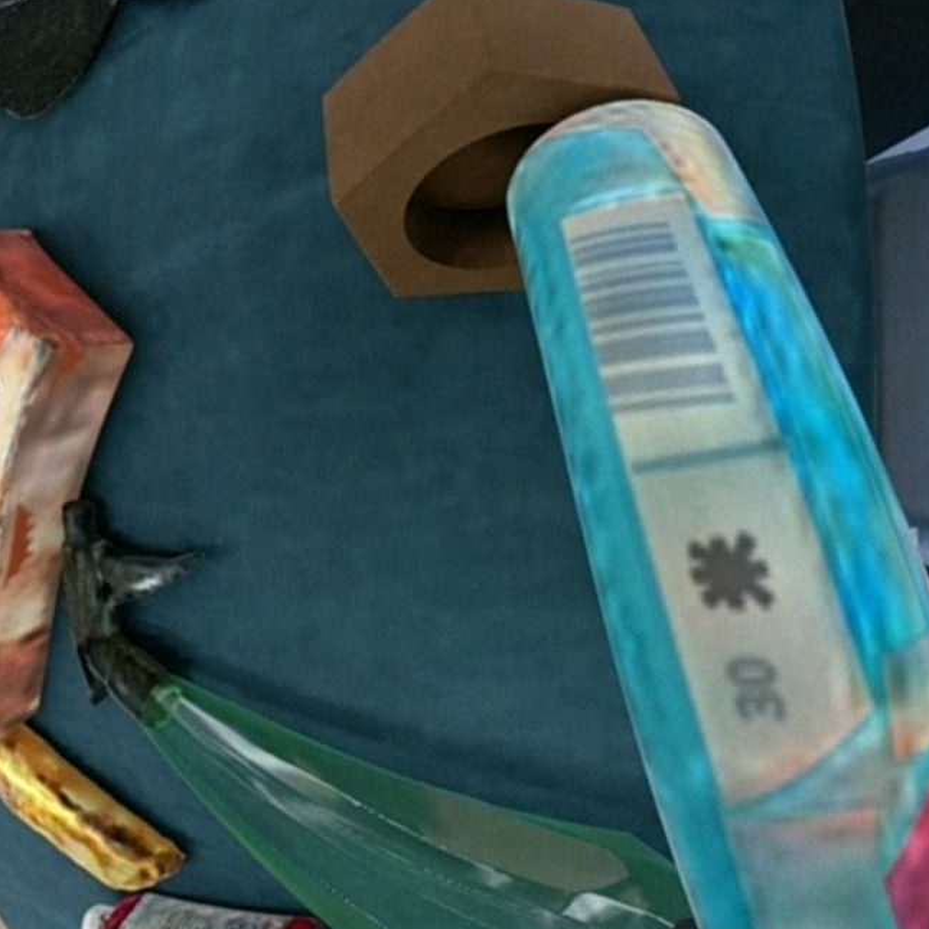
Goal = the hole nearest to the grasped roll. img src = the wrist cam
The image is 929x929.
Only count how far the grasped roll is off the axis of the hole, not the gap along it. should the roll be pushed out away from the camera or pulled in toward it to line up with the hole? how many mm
pushed out away from the camera, 2.4 mm
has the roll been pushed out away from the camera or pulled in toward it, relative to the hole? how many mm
pulled in toward the camera, 2.4 mm
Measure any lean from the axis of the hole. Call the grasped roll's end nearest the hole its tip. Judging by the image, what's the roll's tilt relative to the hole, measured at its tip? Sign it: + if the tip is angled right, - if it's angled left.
4°
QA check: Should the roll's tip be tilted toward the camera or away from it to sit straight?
The tip should be tilted 13° toward the camera.
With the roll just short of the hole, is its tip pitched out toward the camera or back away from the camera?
Back away from the camera
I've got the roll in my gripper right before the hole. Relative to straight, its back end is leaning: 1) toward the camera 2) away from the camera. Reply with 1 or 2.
1
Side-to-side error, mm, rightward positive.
20.8 mm
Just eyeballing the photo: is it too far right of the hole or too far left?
It's too far right.
